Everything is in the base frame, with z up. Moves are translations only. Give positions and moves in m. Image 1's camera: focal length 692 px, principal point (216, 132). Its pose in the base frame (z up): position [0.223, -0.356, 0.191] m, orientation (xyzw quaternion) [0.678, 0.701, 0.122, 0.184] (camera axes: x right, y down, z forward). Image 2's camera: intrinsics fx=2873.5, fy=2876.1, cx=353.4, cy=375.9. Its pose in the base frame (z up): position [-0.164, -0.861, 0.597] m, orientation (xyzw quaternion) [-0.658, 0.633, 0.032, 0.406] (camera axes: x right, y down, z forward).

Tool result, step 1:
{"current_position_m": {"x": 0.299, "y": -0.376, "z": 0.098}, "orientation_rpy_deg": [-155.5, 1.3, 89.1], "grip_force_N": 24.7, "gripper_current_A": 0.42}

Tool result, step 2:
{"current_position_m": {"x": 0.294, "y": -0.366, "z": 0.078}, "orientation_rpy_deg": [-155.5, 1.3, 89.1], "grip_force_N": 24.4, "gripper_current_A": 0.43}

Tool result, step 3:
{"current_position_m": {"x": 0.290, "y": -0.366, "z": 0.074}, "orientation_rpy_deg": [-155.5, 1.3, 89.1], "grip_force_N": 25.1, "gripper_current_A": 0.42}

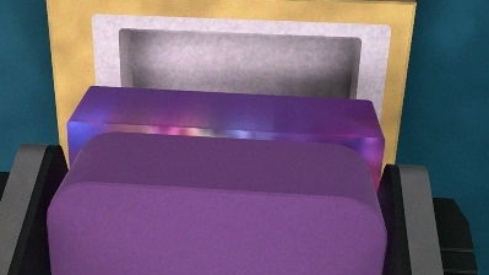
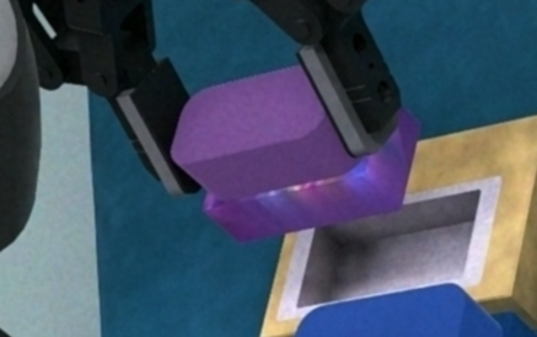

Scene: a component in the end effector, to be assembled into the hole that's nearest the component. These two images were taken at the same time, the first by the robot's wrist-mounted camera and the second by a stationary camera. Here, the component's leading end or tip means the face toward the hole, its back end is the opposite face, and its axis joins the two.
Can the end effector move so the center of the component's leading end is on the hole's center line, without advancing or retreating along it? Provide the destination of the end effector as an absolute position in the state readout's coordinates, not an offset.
{"x": 0.287, "y": -0.366, "z": 0.074}
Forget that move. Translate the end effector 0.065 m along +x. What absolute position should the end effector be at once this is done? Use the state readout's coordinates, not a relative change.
{"x": 0.355, "y": -0.366, "z": 0.074}
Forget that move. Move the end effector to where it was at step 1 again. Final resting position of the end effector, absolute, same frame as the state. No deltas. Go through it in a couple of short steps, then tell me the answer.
Now at {"x": 0.290, "y": -0.366, "z": 0.074}
Move by {"x": 0.009, "y": -0.010, "z": 0.024}
x: 0.290 + 0.009 = 0.299
y: -0.366 - 0.010 = -0.376
z: 0.074 + 0.024 = 0.098
Answer: {"x": 0.299, "y": -0.376, "z": 0.098}
